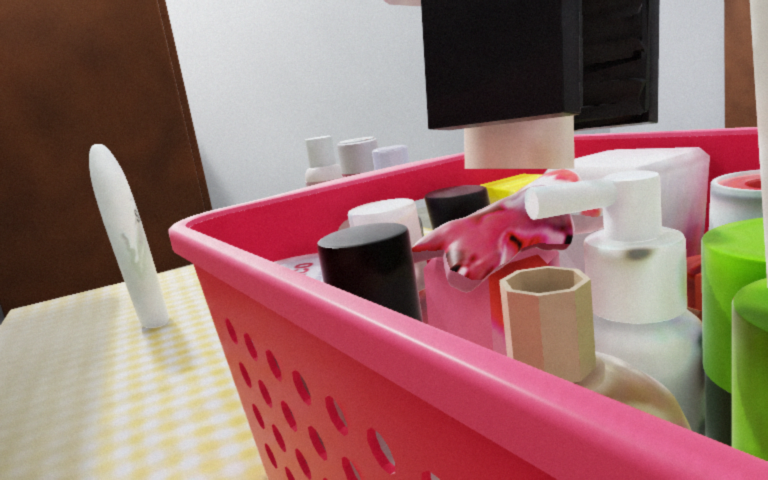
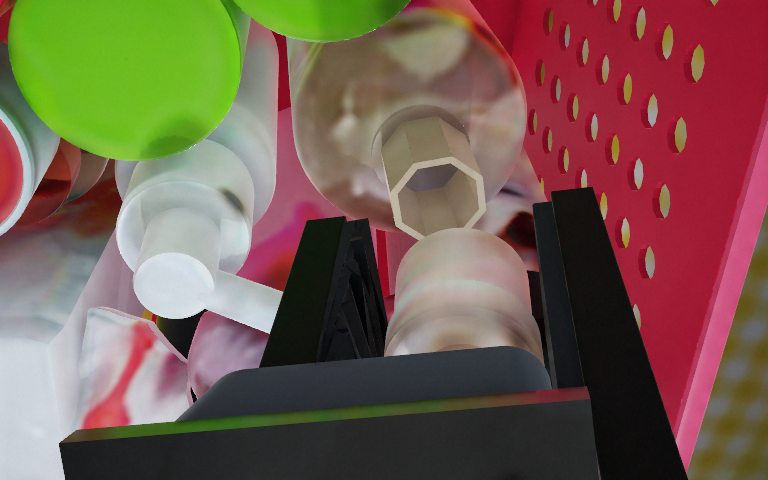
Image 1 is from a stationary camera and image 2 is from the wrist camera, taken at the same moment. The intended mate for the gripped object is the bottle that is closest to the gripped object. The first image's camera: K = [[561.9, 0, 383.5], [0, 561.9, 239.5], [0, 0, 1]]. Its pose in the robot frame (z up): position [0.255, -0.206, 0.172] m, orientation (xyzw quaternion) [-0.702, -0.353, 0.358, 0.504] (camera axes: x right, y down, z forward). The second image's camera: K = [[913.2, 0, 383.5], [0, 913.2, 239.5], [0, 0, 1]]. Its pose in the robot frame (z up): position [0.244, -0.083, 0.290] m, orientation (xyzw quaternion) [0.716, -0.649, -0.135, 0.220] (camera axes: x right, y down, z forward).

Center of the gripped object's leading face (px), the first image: [518, 168]
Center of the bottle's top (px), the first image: [542, 279]
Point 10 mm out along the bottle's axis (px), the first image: [539, 237]
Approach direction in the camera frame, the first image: [0.15, 0.96, 0.23]
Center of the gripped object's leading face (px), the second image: [461, 285]
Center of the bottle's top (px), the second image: [438, 202]
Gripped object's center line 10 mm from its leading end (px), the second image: [460, 317]
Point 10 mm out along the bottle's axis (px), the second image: [446, 225]
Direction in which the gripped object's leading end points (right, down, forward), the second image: [0.10, -0.49, 0.86]
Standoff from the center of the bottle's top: 25.6 mm
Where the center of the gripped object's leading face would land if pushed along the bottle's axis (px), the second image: [440, 218]
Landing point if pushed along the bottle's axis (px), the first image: [528, 277]
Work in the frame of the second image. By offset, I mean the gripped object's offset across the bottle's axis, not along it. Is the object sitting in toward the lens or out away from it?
out
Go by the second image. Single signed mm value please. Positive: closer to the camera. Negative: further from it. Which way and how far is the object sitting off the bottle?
-3.7
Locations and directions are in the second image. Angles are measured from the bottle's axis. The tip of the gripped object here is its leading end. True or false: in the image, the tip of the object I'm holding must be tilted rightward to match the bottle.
False
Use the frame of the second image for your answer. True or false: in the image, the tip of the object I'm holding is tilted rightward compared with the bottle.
True
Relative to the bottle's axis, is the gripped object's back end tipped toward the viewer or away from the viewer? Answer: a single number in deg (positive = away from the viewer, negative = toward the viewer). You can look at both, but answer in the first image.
9
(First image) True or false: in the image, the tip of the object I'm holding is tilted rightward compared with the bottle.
False
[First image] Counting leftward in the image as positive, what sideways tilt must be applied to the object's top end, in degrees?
7°
